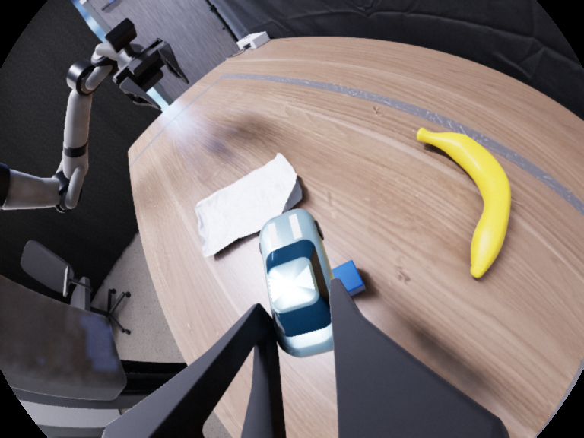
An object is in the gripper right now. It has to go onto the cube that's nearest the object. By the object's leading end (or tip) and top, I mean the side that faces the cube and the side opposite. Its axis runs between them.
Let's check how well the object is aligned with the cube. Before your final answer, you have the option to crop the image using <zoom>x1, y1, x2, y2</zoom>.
<zoom>240, 210, 410, 380</zoom>
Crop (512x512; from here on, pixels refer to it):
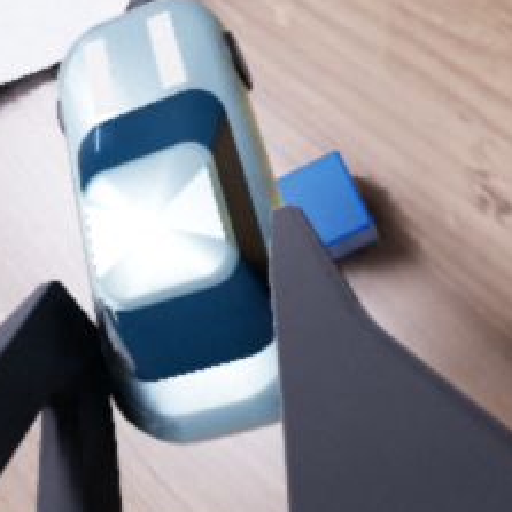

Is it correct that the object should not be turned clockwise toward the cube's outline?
Yes

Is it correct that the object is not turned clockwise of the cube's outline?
No

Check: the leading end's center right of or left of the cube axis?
left

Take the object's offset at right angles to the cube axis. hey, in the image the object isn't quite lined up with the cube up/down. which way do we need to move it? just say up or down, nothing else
up

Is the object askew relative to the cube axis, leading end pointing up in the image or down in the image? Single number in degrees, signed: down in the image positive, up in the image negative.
2
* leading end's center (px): (191, 215)
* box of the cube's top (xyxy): [258, 146, 375, 263]
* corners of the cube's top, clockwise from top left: (258, 186), (336, 146), (375, 222), (293, 263)
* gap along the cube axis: 88 mm
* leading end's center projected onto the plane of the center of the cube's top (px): (292, 278)
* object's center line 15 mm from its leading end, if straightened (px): (158, 192)
